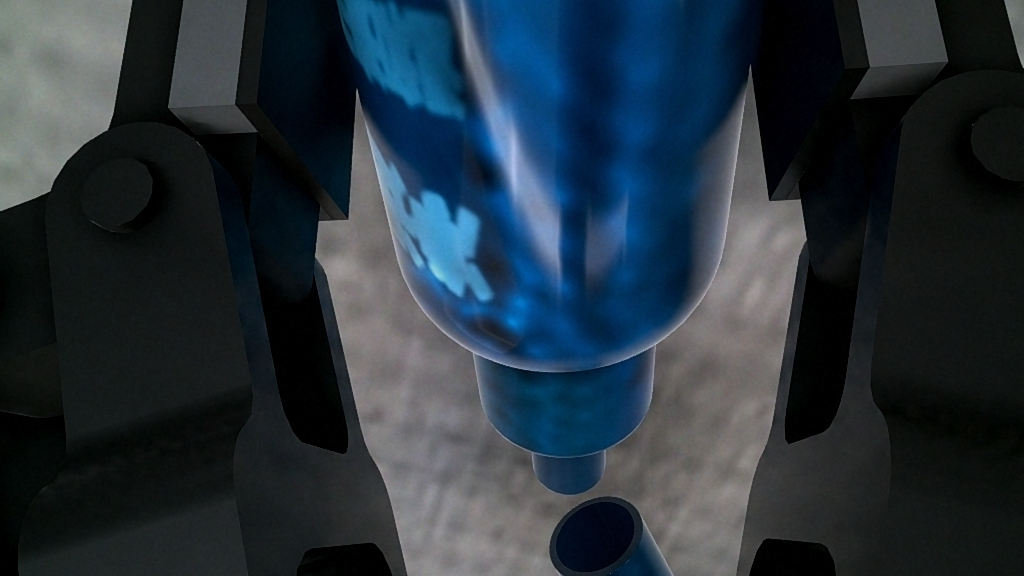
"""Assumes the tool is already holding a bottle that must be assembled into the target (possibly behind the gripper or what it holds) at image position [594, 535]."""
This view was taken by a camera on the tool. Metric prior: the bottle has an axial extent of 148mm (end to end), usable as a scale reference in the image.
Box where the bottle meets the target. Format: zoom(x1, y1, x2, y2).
zoom(410, 266, 720, 576)
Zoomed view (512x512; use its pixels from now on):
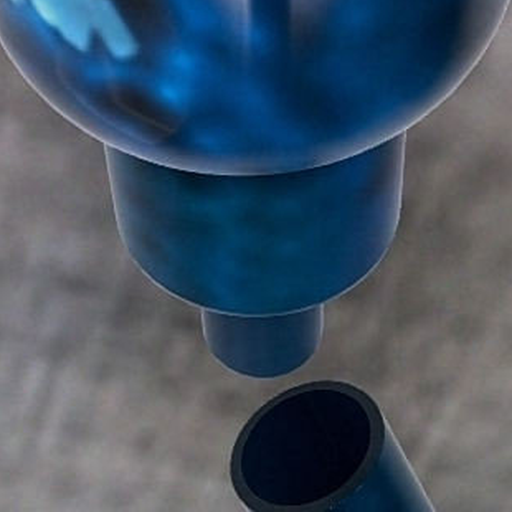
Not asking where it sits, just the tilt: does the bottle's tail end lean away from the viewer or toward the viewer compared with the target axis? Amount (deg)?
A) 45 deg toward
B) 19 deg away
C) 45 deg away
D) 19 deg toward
D
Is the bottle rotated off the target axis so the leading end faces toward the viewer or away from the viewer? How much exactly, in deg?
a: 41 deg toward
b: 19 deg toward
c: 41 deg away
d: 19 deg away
d
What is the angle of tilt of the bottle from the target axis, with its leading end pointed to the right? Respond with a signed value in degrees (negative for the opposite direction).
-15
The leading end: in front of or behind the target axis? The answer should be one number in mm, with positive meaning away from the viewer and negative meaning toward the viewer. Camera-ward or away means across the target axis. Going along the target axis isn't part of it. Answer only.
1.3
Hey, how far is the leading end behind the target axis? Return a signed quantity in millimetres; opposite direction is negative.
1.3
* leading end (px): (262, 330)
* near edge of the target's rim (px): (332, 493)
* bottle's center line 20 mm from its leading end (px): (256, 206)
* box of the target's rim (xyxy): [241, 389, 370, 505]
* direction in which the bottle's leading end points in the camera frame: [0.08, 0.74, 0.67]
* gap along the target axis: 15.5 mm
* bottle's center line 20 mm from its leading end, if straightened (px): (181, 190)
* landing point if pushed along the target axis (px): (318, 426)
